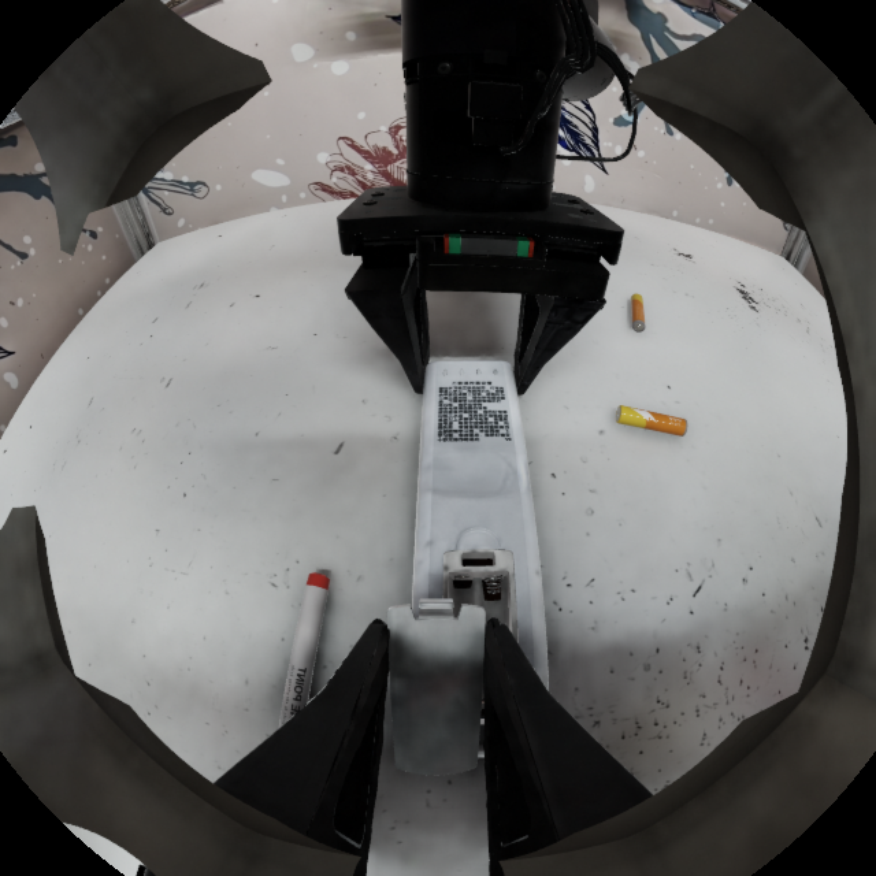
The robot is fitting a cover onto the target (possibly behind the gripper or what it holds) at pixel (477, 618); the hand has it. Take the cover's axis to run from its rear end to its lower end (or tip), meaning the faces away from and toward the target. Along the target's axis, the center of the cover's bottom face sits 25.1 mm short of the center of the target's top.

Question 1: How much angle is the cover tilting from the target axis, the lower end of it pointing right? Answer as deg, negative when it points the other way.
-2.1

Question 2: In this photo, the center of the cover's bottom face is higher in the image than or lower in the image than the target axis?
Higher

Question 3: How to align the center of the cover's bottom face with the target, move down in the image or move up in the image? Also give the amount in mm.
1.9 mm down

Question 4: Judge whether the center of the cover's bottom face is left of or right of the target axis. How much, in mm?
13.4 mm left

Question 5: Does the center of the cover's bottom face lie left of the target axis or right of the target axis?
Left

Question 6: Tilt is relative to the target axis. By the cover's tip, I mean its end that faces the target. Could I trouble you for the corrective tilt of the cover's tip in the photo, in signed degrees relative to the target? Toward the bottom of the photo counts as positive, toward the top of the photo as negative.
+30.7°

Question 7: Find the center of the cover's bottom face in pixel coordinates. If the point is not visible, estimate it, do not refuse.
(436, 601)

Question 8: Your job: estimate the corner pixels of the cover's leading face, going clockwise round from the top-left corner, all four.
(419, 597), (452, 597), (452, 604), (419, 604)

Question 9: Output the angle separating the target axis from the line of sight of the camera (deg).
9.1

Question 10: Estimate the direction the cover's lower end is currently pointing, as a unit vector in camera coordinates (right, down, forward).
[-0.02, 0.09, 1.00]

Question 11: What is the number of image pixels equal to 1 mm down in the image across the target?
2.8

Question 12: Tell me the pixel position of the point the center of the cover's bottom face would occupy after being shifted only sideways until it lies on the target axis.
(484, 606)

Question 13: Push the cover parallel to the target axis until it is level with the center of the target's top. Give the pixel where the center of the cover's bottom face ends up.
(438, 614)
